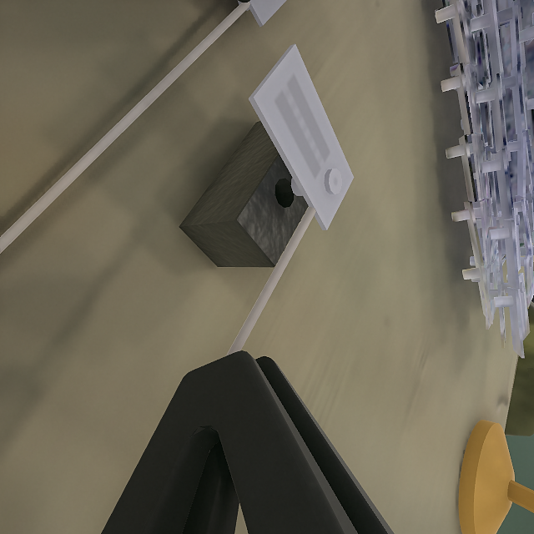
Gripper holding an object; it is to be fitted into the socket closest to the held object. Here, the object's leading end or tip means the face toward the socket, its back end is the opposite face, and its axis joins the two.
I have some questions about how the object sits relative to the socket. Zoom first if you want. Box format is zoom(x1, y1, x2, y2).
zoom(230, 120, 340, 230)
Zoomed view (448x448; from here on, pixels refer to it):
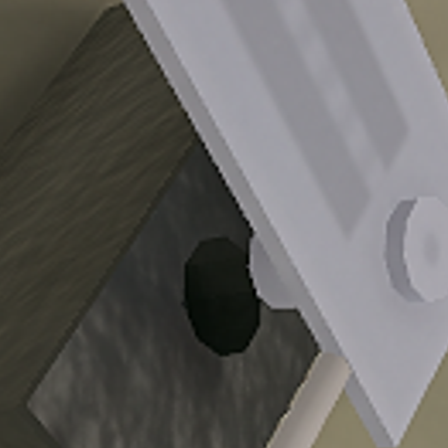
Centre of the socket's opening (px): (223, 296)
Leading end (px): (276, 262)
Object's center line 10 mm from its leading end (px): (405, 251)
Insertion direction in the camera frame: [-0.72, -0.01, 0.70]
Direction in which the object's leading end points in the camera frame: [-0.76, -0.06, 0.64]
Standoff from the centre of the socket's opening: 3.1 mm
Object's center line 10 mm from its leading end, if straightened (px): (399, 240)
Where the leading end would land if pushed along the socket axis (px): (240, 269)
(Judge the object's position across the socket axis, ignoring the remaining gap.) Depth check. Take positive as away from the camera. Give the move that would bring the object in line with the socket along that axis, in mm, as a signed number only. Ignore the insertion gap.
-2.3
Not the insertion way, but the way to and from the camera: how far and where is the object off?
2.3 mm too far from the camera
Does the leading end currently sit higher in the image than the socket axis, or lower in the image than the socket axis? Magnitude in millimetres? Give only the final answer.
1.6 mm higher
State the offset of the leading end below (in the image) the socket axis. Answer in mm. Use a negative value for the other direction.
-1.6
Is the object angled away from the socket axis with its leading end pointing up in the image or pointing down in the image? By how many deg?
4° up
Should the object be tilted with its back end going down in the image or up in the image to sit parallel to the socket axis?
Up
